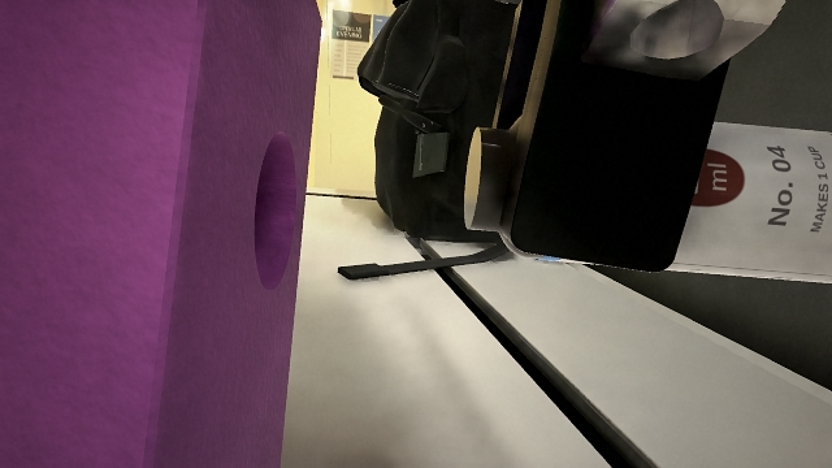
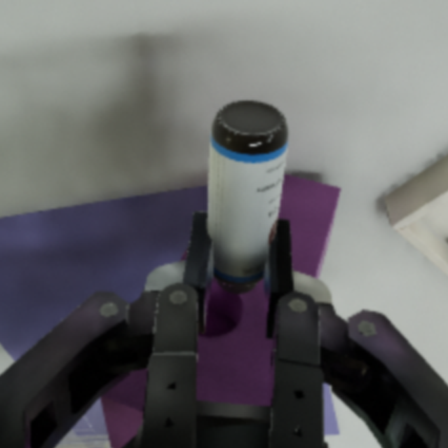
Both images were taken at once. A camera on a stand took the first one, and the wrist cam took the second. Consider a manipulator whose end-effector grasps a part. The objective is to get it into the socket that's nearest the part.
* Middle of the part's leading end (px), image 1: (471, 178)
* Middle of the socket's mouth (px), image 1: (278, 212)
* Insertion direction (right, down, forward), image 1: [-1.00, -0.08, -0.04]
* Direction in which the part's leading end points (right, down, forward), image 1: [-1.00, -0.08, -0.03]
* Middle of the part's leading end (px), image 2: (237, 276)
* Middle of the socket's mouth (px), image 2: (210, 308)
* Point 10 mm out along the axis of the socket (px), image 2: (211, 293)
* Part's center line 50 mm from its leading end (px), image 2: (246, 173)
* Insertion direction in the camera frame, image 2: [-0.05, 0.81, 0.59]
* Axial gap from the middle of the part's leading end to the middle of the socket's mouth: 33 mm
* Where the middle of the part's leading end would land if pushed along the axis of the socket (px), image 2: (233, 329)
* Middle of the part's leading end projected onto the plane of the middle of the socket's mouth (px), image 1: (262, 161)
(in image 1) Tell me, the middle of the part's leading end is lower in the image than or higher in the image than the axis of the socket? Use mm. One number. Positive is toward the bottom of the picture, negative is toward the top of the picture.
-8
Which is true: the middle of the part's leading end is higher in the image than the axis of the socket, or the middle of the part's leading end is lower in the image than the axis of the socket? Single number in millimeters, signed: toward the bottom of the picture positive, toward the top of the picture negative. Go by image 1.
-8
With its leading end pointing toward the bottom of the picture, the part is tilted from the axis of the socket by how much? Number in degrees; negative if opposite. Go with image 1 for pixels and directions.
0
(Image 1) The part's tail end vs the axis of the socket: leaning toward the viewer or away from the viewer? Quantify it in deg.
Toward, 1 degree
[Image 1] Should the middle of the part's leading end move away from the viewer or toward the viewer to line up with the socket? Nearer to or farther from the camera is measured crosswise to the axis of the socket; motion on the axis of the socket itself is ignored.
Away
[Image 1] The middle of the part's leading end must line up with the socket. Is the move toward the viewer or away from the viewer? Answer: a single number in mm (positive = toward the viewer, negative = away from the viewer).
-12
